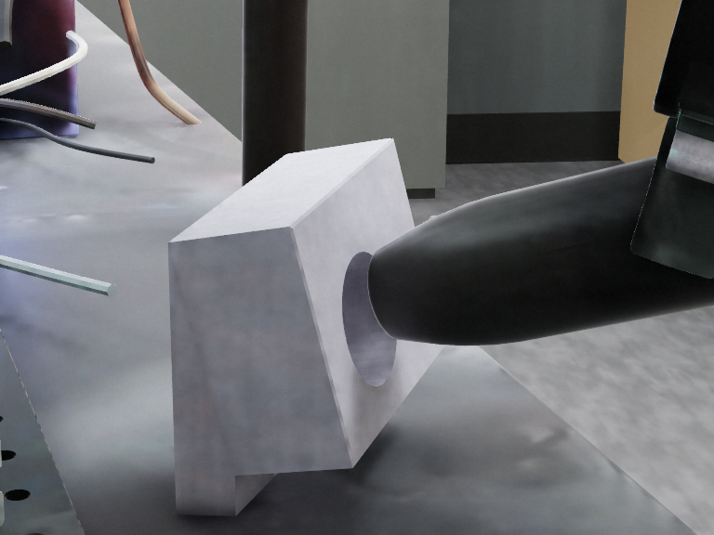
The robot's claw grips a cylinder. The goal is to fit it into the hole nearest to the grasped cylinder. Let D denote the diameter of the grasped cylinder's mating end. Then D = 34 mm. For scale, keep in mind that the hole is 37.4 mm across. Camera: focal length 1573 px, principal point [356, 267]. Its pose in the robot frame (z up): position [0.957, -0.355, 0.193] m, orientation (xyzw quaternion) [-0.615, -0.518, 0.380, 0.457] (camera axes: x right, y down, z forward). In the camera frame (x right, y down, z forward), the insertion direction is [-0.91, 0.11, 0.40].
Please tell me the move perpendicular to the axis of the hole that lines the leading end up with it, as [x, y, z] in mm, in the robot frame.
[4.5, -1.4, -5.0]
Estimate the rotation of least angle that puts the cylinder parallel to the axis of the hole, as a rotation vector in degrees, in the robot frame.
[-5, 3, 2]
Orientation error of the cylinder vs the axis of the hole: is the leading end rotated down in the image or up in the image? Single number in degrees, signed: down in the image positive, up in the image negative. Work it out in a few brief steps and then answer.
Leading end at [386, 294]
50 mm back along its center line: [554, 259]
If it were straight, that would be at [560, 275]
The difference has a component of 16.7 px up in the image
At about 3.8 px/mm, that's 16.7 / 3.8 = 4.4 mm
Its back end leans asin(4.4 / 50) = 5° that way, so its leading end points down in the image
Answer: 5
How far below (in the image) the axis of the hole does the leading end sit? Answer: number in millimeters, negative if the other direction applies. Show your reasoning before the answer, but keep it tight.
Leading end at [386, 294], hole at [370, 318]
Gap along the axis ≈ 4.1 mm
Pushed straight in, it lands at [372, 296]
Its miss has a component of 22.1 px up in the image
Scale that way ≈ 3.61 px/mm
Offset = 22.1 / 3.61 = 6.1 mm
Answer: -6.1
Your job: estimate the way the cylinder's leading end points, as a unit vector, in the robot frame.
[-0.52, -0.79, -0.32]
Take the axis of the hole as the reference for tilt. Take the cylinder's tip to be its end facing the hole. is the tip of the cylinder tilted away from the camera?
yes
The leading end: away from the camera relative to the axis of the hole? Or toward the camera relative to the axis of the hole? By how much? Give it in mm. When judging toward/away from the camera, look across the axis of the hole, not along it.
3.1 mm away
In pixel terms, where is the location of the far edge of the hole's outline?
[396, 315]
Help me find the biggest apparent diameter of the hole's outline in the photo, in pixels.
135
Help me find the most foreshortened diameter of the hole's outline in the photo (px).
53
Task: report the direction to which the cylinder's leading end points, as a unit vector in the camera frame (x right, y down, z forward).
[-0.87, 0.19, 0.45]
